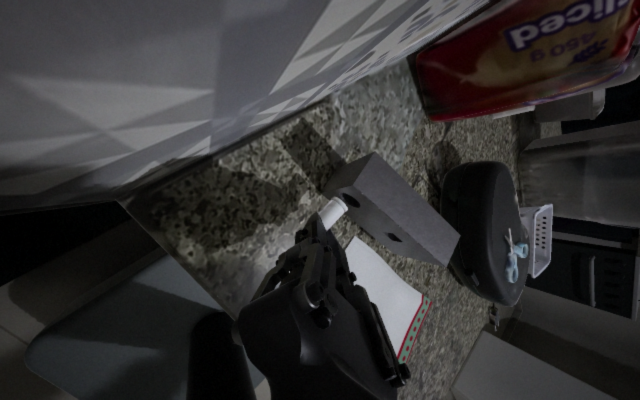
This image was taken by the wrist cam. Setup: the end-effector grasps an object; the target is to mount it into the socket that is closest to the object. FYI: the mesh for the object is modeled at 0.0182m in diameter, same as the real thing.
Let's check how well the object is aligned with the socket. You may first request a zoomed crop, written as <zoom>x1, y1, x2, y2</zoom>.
<zoom>300, 150, 400, 250</zoom>
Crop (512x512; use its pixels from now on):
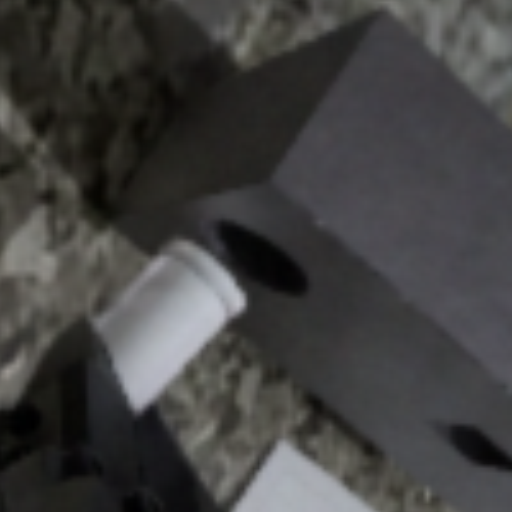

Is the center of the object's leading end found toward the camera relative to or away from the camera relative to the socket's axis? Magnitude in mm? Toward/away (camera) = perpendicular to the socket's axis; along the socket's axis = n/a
Hard to tell from this view: probably between 8.0 mm toward and 4.0 mm away. A closer look or another angle would help.
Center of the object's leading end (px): [208, 271]
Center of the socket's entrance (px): [254, 257]
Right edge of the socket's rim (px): [307, 292]
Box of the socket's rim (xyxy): [201, 218, 309, 295]
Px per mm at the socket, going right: 5.5

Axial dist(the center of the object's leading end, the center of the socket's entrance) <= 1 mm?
No
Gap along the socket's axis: 6.6 mm
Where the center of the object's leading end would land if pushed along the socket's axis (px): [227, 242]
